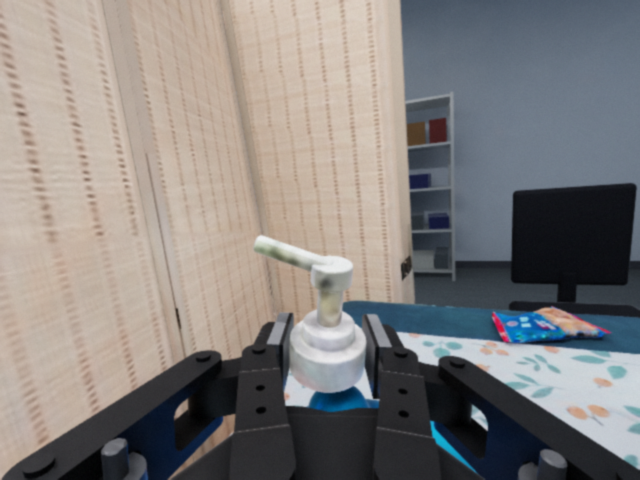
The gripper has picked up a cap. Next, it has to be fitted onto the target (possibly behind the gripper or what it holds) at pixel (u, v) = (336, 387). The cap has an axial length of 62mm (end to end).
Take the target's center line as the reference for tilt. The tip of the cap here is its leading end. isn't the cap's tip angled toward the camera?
no

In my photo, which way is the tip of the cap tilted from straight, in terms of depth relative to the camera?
Away from the camera

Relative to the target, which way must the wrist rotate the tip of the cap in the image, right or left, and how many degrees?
Right, 7 degrees

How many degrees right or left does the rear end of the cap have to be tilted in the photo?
7° left.

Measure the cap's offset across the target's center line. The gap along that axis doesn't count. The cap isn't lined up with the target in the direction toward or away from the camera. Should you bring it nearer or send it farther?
Nearer

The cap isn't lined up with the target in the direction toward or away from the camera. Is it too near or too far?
Too far

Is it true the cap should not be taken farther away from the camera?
Yes

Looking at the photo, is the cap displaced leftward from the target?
Yes
